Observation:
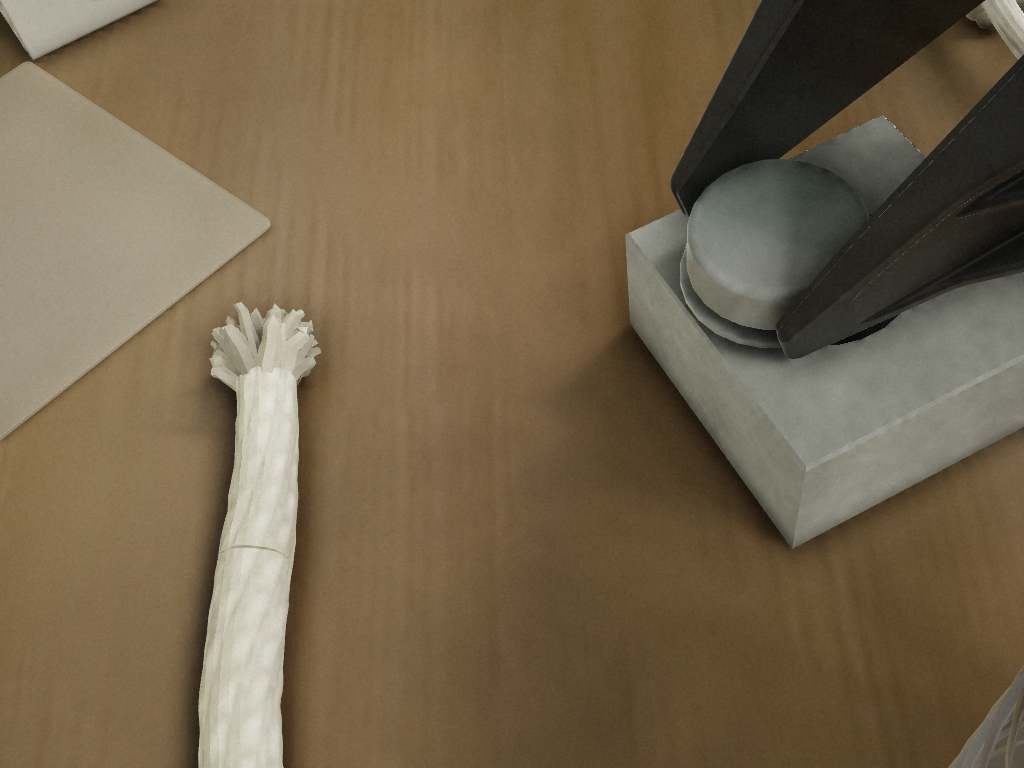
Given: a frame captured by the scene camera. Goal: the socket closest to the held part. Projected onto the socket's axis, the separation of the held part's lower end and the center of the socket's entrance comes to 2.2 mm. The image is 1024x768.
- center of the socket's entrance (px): (819, 272)
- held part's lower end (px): (771, 273)
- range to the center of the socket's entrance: 21.5 cm
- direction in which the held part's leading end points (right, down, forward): [0.10, 0.50, 0.86]
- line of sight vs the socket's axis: 39°
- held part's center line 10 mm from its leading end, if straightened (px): (775, 234)
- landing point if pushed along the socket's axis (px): (770, 281)
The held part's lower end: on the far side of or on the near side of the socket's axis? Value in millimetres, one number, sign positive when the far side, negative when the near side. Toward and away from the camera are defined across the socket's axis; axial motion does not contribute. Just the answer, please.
-3.2
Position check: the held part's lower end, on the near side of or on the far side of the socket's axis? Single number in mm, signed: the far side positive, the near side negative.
-3.2
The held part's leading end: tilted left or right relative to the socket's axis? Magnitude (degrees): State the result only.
1° left
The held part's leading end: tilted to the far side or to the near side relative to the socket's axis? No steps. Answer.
far side
